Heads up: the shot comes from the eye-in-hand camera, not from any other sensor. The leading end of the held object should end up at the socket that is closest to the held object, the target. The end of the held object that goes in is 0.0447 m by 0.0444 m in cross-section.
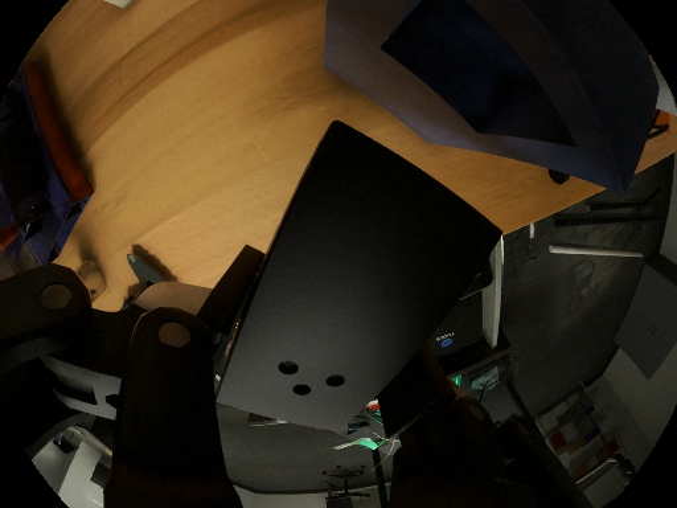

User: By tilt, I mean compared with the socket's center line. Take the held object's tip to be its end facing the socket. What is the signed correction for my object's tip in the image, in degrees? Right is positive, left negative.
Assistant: 6.5°
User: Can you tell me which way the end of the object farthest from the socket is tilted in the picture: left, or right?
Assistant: Right
